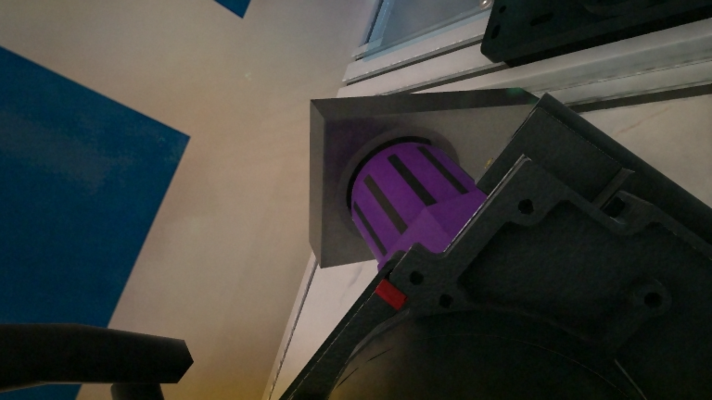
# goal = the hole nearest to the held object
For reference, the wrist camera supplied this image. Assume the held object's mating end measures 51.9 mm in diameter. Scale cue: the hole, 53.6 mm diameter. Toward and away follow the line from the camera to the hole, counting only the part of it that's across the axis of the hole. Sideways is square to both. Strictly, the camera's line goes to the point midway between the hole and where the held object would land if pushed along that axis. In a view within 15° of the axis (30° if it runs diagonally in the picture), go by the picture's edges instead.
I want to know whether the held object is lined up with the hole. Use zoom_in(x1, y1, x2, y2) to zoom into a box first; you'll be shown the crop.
zoom_in(270, 90, 470, 290)
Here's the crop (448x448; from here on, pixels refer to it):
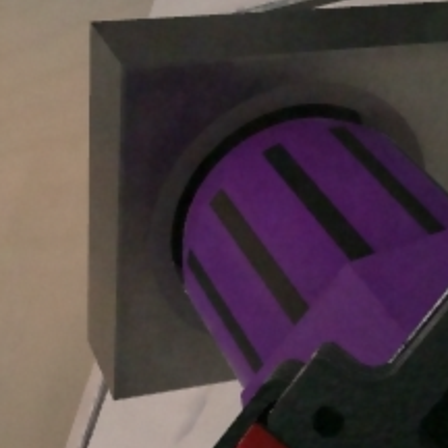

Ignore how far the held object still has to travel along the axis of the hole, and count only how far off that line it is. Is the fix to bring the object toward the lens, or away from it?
Away from the lens, 4.4 mm.

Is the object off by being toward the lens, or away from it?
Toward the lens, 4.4 mm.

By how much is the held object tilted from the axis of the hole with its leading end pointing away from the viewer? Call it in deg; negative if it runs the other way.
-4

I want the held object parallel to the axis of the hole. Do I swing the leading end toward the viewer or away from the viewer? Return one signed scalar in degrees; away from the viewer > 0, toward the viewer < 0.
+4

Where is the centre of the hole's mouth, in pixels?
(292, 221)

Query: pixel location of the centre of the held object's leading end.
(288, 218)

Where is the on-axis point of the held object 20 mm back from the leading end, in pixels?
(332, 272)

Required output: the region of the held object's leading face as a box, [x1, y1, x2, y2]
[180, 115, 390, 311]

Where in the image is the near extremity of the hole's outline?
(224, 138)

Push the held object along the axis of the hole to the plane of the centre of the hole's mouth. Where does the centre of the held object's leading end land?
(281, 209)

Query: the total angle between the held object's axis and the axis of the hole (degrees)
4
